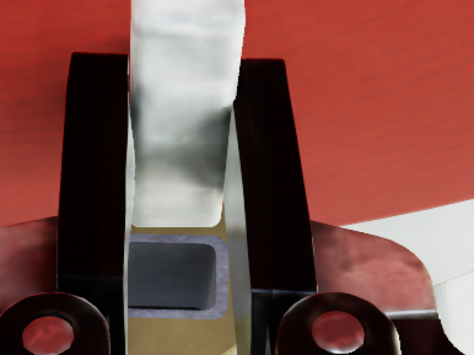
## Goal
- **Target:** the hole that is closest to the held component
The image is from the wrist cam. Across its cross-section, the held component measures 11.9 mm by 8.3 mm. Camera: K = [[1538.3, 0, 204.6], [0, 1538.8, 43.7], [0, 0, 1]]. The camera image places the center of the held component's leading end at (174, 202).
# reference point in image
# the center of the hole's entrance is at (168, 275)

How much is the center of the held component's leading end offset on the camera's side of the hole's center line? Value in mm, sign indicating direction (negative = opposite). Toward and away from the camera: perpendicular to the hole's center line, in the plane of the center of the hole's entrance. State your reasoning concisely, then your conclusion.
Leading end at (174, 202), hole at (168, 275)
Gap along the axis ≈ 18.6 mm
Pushed straight in, it lands at (168, 254)
Its miss has a component of 21.7 px farther from the camera
Scale that way ≈ 6.71 px/mm
Offset = 21.7 / 6.71 = 3.2 mm
=> -3.2
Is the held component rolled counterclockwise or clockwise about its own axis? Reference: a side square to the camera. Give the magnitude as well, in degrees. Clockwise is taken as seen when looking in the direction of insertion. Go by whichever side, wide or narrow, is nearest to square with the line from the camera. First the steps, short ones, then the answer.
Across its leading end, its midline runs from (128, 202) to (219, 202)
Square to the camera, that would run from (128, 199) to (219, 205)
So it's rolled about 5° counterclockwise
=> 5° counterclockwise
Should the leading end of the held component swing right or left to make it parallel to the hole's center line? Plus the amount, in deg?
1° left
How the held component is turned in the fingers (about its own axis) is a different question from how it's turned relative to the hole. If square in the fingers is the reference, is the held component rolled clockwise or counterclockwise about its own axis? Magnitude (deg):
1° counterclockwise
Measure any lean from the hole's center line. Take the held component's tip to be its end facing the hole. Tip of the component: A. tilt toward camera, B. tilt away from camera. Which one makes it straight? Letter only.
B
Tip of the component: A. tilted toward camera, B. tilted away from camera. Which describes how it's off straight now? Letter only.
A
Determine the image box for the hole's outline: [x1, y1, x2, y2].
[119, 241, 216, 310]
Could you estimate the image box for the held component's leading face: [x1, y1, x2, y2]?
[128, 174, 220, 231]
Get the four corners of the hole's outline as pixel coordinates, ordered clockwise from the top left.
(121, 241), (216, 243), (216, 310), (119, 308)
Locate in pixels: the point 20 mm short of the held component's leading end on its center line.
(179, 124)
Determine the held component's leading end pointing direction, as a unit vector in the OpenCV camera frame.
[-0.05, 0.55, 0.83]
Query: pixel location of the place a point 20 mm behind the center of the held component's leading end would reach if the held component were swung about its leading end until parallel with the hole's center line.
(180, 136)
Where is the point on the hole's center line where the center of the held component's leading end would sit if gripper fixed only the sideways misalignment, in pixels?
(173, 225)
